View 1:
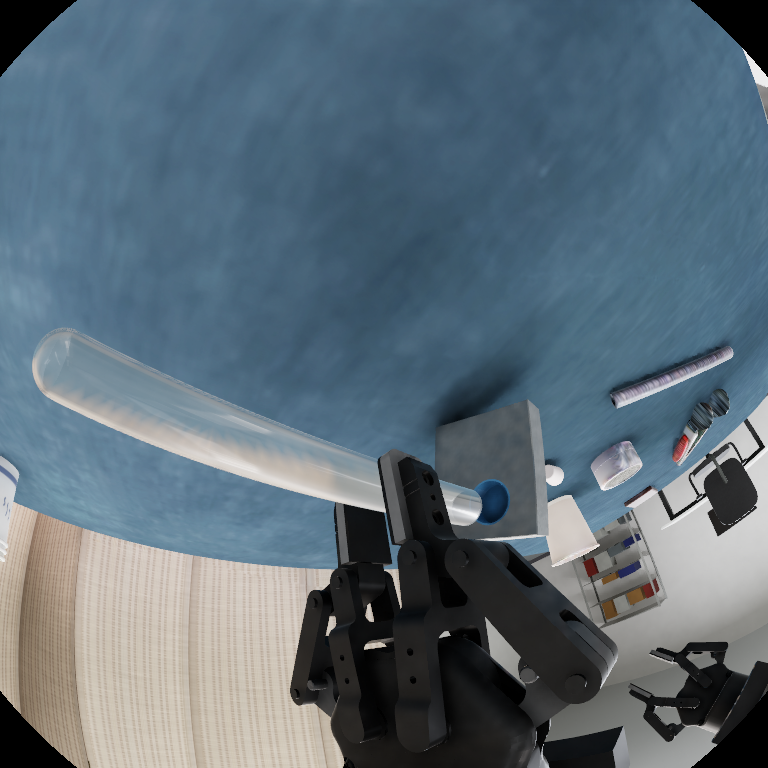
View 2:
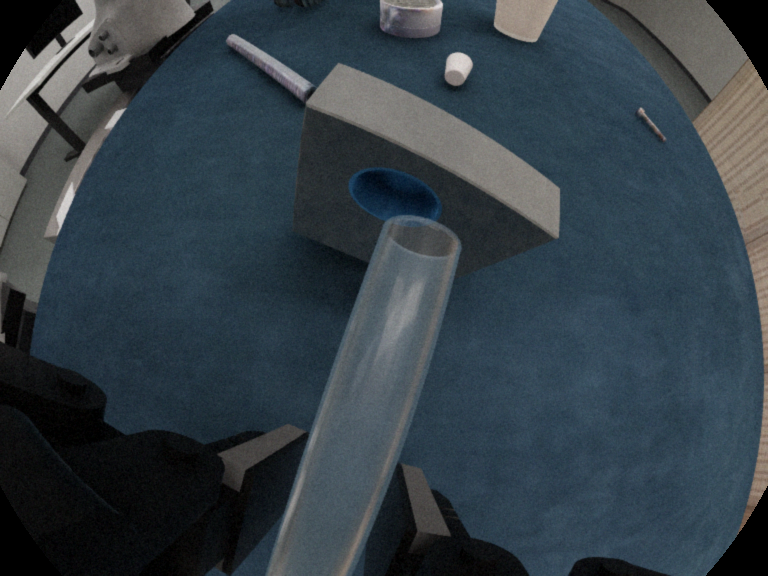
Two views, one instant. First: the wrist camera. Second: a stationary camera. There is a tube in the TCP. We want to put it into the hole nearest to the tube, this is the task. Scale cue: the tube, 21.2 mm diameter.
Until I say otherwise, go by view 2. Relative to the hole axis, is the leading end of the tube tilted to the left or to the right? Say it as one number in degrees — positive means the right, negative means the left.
0
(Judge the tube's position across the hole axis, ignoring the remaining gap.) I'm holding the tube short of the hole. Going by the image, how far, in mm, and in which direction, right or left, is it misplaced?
10.2 mm, right
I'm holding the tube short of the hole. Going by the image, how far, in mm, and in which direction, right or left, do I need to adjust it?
10.2 mm, left
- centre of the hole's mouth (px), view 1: [489, 502]
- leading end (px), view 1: [466, 507]
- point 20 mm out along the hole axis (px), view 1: [470, 497]
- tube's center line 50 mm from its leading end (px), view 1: [406, 493]
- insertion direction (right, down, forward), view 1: [0.72, 0.39, 0.58]
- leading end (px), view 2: [422, 237]
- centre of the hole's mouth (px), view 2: [394, 200]
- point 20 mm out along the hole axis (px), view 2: [370, 264]
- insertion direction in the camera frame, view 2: [0.31, -0.91, 0.27]
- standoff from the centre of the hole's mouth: 8.8 mm
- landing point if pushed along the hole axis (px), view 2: [430, 210]
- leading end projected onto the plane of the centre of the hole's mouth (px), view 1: [474, 509]
